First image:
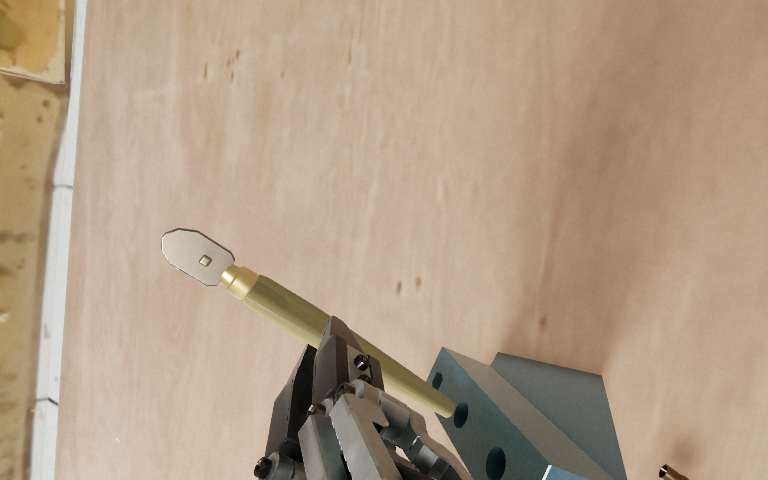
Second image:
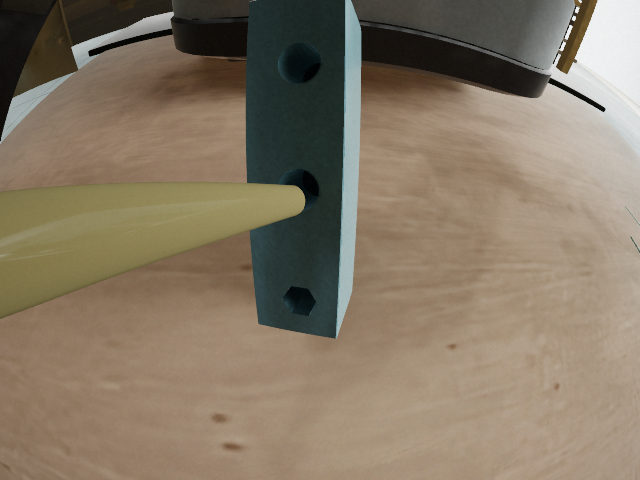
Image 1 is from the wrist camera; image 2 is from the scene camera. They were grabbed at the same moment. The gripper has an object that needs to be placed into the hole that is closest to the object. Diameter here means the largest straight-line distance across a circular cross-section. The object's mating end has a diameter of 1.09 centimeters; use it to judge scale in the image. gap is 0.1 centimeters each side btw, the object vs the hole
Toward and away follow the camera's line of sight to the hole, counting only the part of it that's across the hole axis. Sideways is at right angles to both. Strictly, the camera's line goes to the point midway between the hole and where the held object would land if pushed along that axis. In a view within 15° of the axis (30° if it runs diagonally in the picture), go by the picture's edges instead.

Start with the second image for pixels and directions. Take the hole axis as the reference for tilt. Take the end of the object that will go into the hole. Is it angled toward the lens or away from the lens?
Toward the lens
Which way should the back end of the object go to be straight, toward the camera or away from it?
Toward the camera, by 6°.
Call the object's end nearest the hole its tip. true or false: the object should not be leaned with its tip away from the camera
false
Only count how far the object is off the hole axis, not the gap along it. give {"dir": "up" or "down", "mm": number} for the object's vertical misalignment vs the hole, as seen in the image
{"dir": "down", "mm": 1.8}
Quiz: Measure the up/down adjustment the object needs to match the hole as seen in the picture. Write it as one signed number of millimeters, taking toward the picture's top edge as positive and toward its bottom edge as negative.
+1.8 mm
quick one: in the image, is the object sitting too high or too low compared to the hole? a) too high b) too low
b
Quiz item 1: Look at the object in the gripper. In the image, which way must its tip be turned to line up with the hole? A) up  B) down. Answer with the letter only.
A
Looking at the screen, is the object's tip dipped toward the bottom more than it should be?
Yes
